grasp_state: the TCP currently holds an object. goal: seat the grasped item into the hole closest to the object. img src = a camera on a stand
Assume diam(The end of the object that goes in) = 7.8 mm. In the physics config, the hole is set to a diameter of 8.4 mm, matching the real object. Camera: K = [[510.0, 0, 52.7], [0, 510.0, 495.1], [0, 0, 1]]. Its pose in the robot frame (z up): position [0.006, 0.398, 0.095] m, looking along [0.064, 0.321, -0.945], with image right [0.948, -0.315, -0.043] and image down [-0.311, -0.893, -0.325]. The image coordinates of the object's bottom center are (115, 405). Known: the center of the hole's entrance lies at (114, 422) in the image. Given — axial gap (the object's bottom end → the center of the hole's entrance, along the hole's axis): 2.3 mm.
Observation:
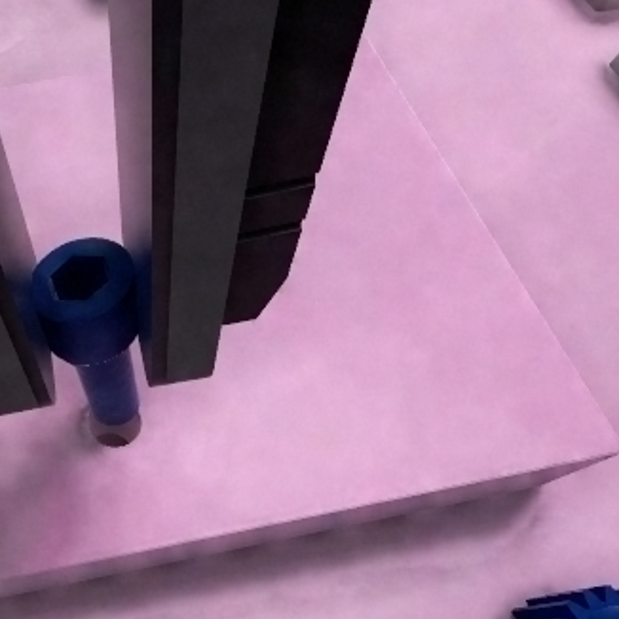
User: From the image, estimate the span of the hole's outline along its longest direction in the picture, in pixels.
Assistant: 52

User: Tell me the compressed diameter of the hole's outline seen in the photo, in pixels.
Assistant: 47

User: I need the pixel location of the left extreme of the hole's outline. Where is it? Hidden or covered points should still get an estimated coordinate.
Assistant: (88, 418)

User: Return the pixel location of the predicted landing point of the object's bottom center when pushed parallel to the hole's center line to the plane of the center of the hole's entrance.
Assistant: (114, 412)

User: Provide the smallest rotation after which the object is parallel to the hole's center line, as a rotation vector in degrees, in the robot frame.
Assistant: [8, 11, 0]

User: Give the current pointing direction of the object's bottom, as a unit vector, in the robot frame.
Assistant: [0.19, -0.13, -0.97]

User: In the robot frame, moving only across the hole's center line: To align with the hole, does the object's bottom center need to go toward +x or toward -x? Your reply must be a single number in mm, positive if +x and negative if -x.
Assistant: -0.6

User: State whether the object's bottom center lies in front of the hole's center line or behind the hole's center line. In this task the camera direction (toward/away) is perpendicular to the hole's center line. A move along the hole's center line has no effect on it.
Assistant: behind

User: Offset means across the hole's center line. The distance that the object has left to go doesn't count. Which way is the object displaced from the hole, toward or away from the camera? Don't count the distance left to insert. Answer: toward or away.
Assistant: away

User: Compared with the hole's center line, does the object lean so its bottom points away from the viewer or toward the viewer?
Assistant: toward

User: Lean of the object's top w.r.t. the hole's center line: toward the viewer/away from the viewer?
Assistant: away
